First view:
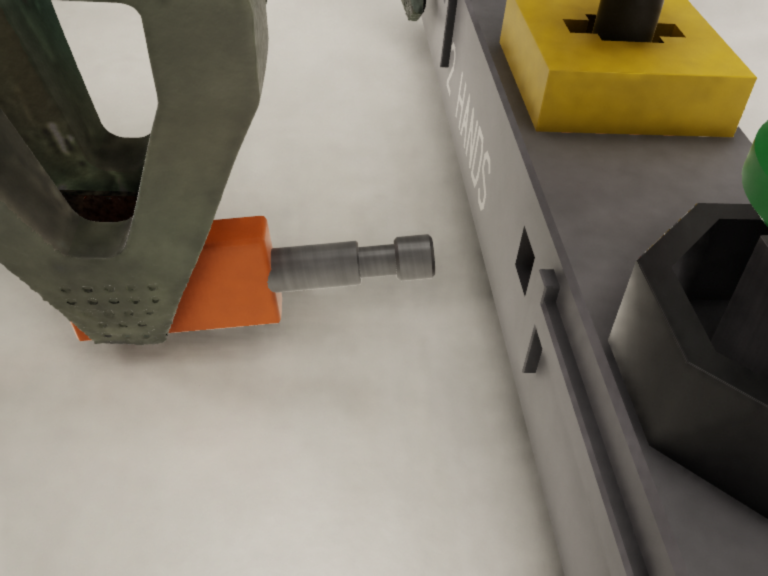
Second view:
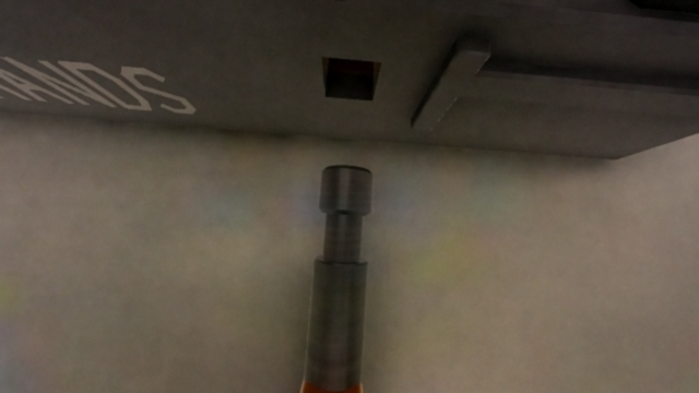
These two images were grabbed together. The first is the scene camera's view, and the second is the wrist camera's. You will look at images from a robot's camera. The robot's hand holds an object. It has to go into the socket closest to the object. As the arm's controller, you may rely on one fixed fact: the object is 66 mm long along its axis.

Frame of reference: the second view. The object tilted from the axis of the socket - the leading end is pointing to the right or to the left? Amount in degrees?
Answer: 0 degrees
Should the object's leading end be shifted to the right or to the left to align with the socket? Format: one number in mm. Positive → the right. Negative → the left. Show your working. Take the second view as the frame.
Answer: Leading end at (347, 170), socket at (350, 81)
Gap along the axis ≈ 17.1 mm
Pushed straight in, it lands at (353, 75)
Its miss has a component of 3.4 px to the right
Scale that way ≈ 5.77 px/mm
Offset = 3.4 / 5.77 = 0.6 mm
Answer: -0.6
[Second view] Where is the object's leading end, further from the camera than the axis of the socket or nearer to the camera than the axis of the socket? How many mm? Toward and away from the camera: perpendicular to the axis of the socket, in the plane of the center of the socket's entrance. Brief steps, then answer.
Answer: The second view: leading end at (347, 170), socket at (350, 81)
The first view: leading end at (433, 255), socket at (524, 261)
Let g be the gap along the axis, d the offset away from the second view's camera, and s the offset to the right in the second view
s ≈ 0.6 mm
In the second view it looks 12.1 mm out along the axis: 0.76 g + 0.65 d - 0.01 s = 12.1
In the first view it looks -0.8 mm across the axis (down is positive): 0.79 d + 0.62 s = -0.8
Solving: g = 17.2 mm, d = -1.5 mm
Answer: nearer, 1.5 mm
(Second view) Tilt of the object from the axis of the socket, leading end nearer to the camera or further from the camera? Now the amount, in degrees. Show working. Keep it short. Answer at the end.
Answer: If it were straight, the object would be seen about 70° from end-on
It's seen about 78° from end-on
Its tail end leans 78 - 70 = 8° further from the camera, so its leading end points nearer to the camera
Answer: nearer, 8 degrees
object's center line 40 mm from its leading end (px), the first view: (210, 276)
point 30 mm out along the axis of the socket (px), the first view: (360, 260)
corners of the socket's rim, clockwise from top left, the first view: (524, 224), (535, 257), (525, 297), (515, 264)
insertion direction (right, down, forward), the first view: [1.00, 0.00, 0.09]
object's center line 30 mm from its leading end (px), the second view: (332, 380)
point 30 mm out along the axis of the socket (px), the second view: (338, 256)
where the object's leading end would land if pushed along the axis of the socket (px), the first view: (526, 256)
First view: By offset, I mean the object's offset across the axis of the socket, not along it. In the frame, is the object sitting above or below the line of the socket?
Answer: Above
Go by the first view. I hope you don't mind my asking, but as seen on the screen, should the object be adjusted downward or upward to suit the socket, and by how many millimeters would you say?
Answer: Downward, 0.8 mm
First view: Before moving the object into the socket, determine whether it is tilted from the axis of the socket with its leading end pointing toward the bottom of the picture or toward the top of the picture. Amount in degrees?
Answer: up, 6 degrees
